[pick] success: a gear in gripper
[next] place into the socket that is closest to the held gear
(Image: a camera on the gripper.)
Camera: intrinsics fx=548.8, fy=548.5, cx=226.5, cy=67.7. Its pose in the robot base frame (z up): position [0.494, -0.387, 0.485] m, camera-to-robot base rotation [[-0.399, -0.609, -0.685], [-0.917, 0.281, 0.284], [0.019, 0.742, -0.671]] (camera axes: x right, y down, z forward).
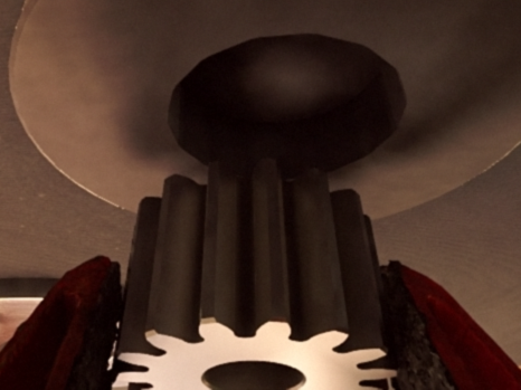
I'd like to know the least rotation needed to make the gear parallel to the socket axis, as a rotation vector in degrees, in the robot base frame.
[0, -6, 0]
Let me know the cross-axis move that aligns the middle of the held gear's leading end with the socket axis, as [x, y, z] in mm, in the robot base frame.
[8.7, -11.1, 0.0]
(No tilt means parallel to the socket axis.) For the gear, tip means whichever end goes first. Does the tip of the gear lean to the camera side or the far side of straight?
It leans to the far side, by 5°.
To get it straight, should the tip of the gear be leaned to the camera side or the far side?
Lean it 5° to the camera side.
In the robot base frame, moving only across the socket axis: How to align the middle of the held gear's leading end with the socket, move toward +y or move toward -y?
-y
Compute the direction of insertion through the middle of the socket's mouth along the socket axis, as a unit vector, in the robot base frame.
[0.00, 0.00, -1.00]
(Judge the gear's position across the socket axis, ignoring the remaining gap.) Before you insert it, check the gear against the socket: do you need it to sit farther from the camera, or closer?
Closer
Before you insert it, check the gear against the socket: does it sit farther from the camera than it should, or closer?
Farther
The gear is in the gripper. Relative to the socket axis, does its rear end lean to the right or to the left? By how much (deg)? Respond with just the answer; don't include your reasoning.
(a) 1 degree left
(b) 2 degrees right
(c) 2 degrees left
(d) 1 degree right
c
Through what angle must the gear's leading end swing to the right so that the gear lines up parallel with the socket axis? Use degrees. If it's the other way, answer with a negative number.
-2
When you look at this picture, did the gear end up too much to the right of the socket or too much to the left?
left
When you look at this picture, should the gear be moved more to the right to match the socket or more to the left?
right
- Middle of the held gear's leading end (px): [251, 228]
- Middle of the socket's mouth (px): [285, 118]
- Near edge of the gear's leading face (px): [242, 156]
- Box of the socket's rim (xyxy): [168, 34, 404, 179]
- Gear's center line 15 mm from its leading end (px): [252, 311]
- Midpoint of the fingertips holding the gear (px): [249, 312]
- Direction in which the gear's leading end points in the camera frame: [0.02, -0.68, 0.74]
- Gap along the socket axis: 16 mm
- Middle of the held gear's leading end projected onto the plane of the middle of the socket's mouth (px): [247, 155]
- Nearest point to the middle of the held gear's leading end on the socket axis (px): [294, 194]
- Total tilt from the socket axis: 6 degrees
